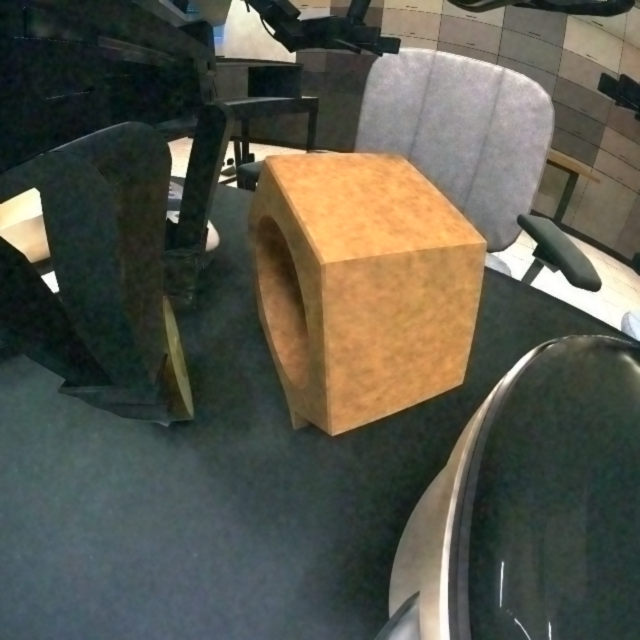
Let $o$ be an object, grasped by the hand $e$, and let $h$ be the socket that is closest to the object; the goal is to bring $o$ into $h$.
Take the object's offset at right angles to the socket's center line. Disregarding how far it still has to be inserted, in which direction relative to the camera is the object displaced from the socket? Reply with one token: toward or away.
away

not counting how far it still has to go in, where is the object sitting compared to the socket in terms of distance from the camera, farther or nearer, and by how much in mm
farther, 28.9 mm

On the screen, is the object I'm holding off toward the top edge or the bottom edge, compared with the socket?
bottom

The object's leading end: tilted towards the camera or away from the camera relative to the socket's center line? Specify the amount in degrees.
Away, 1°

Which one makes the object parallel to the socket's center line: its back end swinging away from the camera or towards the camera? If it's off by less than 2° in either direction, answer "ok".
ok

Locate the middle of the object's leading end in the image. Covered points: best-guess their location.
x=181, y=355

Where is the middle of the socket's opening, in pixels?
x=277, y=302

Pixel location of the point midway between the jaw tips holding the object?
x=173, y=359

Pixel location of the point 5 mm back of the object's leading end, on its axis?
x=168, y=358

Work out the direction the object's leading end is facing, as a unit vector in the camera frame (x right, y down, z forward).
[0.92, -0.20, 0.34]

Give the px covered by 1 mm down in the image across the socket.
3.5

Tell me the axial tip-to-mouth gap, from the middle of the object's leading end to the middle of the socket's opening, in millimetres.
32.7 mm

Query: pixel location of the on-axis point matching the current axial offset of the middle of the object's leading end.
x=163, y=326

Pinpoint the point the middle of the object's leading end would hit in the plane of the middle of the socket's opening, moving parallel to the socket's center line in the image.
x=267, y=336
